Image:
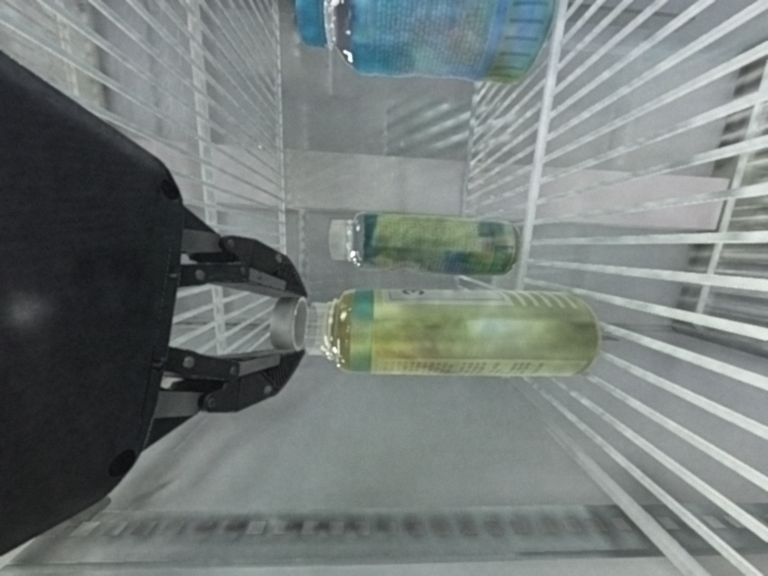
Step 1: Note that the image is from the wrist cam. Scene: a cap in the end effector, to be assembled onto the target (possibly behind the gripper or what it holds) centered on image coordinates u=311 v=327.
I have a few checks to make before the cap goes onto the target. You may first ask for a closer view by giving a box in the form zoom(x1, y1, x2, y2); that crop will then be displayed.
zoom(240, 270, 350, 380)
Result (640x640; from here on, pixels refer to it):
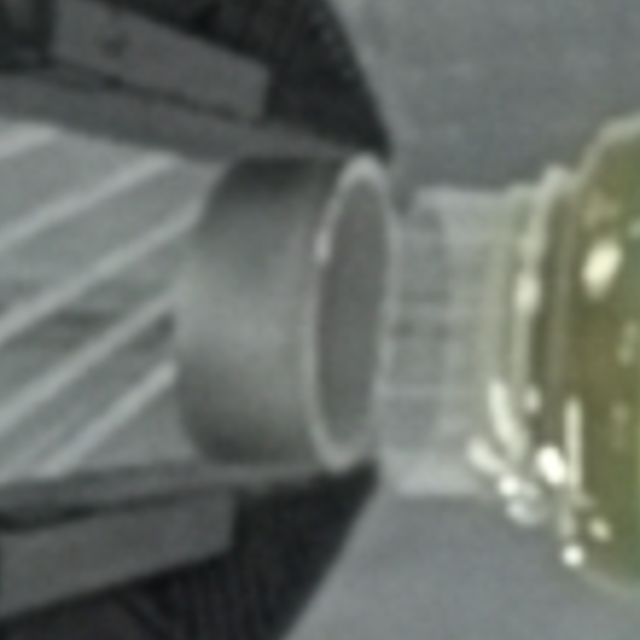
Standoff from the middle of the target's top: 12.7 mm
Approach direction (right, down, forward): [1.00, 0.04, 0.05]

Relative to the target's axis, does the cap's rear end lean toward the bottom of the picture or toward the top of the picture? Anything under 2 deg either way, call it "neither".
neither
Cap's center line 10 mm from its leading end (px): (277,308)

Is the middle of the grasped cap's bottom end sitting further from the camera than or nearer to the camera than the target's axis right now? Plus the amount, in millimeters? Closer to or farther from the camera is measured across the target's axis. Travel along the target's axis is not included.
Can't tell exactly from this view: somewhere between 11.0 mm further and 23.0 mm further. I'd look again from closer, or from another side.
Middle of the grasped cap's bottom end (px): (357,311)
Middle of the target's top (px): (416,336)
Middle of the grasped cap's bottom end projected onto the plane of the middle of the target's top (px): (457,313)

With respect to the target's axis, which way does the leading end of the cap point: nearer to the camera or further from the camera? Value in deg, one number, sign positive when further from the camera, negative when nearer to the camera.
1
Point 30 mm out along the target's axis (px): (146,329)
